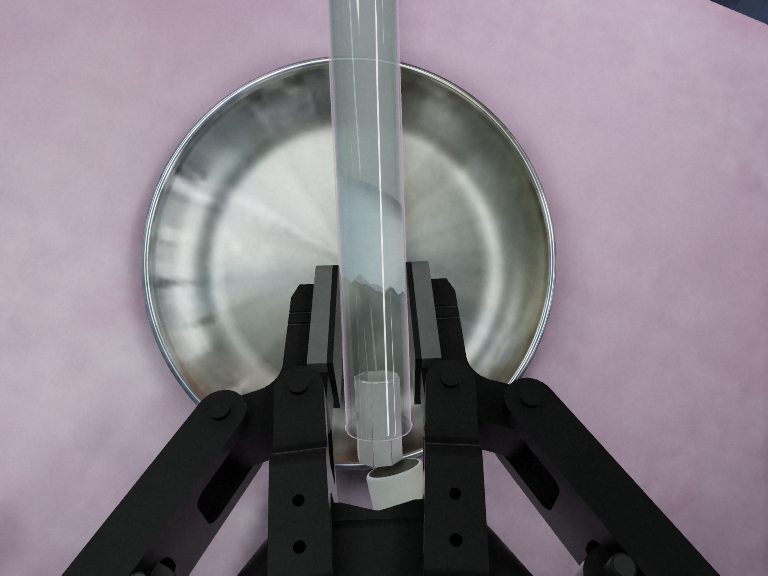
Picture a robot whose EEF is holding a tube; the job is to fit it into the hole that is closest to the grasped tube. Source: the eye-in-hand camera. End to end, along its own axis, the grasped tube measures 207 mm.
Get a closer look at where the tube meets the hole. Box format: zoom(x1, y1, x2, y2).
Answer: zoom(300, 320, 480, 500)
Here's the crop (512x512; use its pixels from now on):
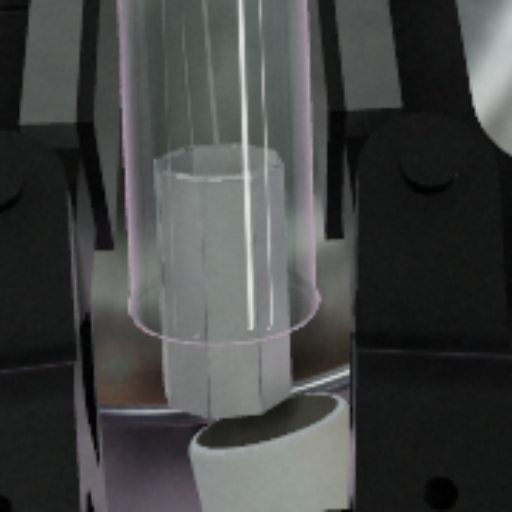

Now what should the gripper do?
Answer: Swing the tube's back end 12° left and 12° away from the camera, pivoting on its leading end. Shift the tube 3 mm right and 3 mm towards the camera. Then guide it straight in.

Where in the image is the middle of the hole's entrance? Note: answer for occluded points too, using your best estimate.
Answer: [267, 420]

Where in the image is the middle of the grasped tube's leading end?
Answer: [227, 390]

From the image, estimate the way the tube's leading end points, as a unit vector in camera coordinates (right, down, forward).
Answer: [0.04, 0.99, 0.14]

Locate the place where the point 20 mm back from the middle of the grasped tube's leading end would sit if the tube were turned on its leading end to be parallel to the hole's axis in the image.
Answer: [180, 213]

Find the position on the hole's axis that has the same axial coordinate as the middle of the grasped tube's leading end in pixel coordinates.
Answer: [258, 387]

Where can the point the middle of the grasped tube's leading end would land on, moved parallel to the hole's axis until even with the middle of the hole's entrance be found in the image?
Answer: [236, 423]
